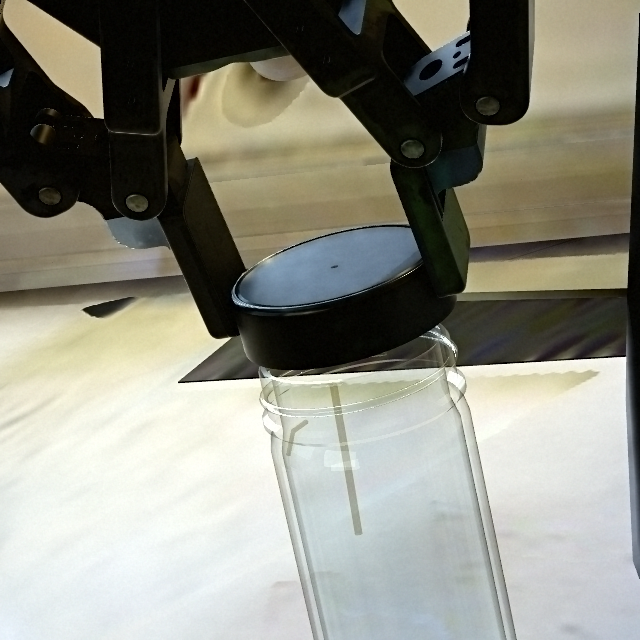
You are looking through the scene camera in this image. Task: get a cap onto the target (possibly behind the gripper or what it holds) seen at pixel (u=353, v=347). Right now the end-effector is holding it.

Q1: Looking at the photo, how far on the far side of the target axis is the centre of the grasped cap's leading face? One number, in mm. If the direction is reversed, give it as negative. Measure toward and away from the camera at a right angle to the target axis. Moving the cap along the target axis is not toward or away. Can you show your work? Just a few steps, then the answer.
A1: Bottom at x=350, y=323, target at x=353, y=347
Gap along the axis ≈ 5.8 mm
Pushed straight on, it lands at x=355, y=347
Its miss has a component of 0.2 px farther from the camera
Scale that way ≈ 1.36 px/mm
Offset = 0.2 / 1.36 = 0.1 mm
=> 0.1
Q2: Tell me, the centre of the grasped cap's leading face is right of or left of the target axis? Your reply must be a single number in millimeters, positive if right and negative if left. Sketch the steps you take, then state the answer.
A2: Bottom at x=350, y=323, target at x=353, y=347
Gap along the axis ≈ 5.8 mm
Pushed straight on, it lands at x=355, y=347
Its miss has a component of 2.5 px right
Scale that way ≈ 4.38 px/mm
Offset = 2.5 / 4.38 = 0.6 mm
=> 0.6
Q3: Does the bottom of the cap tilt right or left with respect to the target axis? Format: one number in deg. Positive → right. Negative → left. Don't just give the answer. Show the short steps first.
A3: Bottom at x=350, y=323
10 mm back along its center line: x=339, y=283
If it were straight, that would be at x=342, y=281
The difference has a component of 3.1 px left
At about 4.42 px/mm, that's 3.1 / 4.42 = 0.7 mm
Its top leans asin(0.7 / 10) = 4° that way, so its bottom points right
=> 4
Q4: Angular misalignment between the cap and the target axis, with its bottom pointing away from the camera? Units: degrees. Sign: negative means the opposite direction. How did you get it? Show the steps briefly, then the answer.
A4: If it were straight, the cap would be seen about 72° from end-on
It's seen about 70° from end-on
Its top leans 72 - 70 = 2° closer to the camera, so its bottom points farther from the camera
=> 2
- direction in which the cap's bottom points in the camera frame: [0.26, 0.91, 0.33]
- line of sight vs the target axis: 72°
